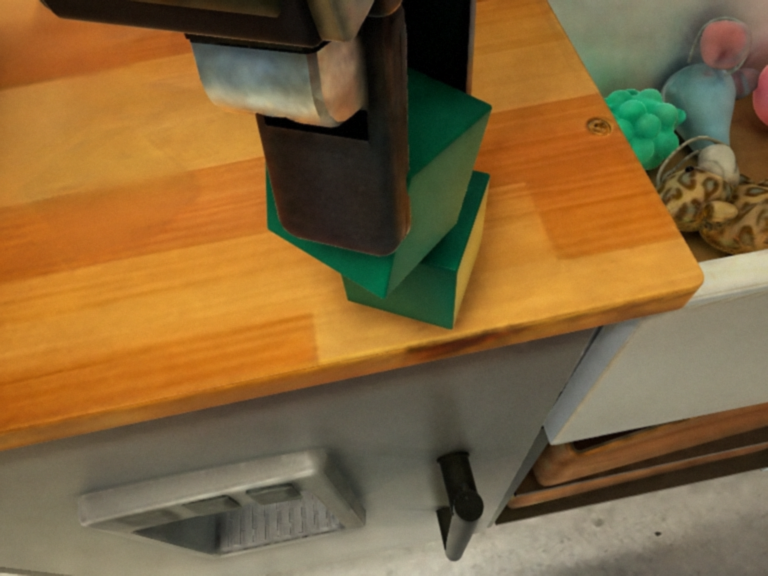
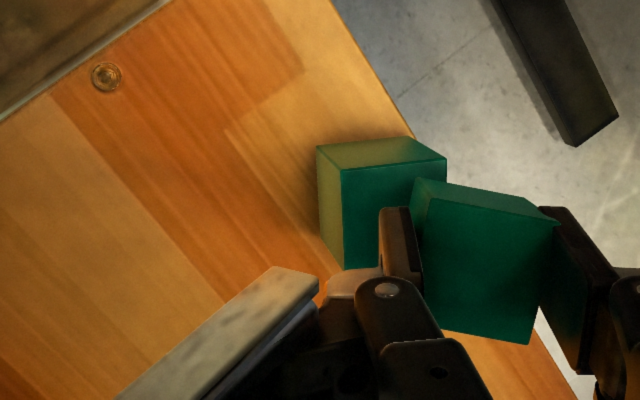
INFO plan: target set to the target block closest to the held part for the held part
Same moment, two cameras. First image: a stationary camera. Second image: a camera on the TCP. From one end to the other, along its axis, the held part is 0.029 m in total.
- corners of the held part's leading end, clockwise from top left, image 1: (265, 229), (350, 166), (457, 223), (383, 301)
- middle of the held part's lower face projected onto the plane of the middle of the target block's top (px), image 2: (446, 230)
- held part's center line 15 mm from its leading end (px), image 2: (468, 256)
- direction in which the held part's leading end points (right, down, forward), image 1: [-0.13, 0.66, 0.74]
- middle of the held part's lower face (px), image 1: (365, 226)
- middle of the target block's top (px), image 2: (396, 217)
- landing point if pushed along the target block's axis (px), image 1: (368, 247)
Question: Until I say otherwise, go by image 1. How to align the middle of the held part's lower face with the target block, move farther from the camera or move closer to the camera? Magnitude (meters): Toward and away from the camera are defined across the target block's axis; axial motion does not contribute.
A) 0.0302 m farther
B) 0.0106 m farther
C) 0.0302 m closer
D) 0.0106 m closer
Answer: B
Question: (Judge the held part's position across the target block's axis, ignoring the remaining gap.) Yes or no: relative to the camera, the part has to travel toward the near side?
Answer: No
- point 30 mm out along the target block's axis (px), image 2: (441, 260)
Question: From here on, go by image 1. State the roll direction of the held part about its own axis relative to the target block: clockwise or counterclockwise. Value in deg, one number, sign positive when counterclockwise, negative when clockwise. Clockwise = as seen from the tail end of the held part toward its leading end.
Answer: -15
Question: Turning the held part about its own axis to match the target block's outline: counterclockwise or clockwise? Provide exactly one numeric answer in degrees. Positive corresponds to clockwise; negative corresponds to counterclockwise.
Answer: -15
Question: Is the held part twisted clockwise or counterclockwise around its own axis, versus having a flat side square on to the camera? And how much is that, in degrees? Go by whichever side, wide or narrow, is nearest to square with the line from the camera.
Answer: 30 deg clockwise
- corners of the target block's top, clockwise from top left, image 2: (340, 169), (448, 157), (447, 261), (344, 277)
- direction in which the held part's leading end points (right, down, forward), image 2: [0.02, -0.19, 0.98]
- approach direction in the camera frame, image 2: [-0.23, -0.30, 0.93]
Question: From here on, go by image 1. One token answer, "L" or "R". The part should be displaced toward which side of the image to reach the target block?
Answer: R
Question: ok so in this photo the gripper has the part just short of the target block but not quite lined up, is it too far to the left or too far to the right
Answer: too far to the left
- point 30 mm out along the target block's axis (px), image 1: (408, 102)
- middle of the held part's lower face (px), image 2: (457, 240)
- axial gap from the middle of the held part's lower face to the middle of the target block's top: 0.0076 m
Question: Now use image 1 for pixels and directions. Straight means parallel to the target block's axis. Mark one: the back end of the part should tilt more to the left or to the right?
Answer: left
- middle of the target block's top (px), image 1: (412, 204)
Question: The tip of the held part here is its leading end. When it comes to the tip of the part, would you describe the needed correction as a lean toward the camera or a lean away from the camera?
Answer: Away
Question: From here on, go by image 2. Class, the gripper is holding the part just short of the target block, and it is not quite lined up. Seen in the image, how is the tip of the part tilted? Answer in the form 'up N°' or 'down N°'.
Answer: down 7°
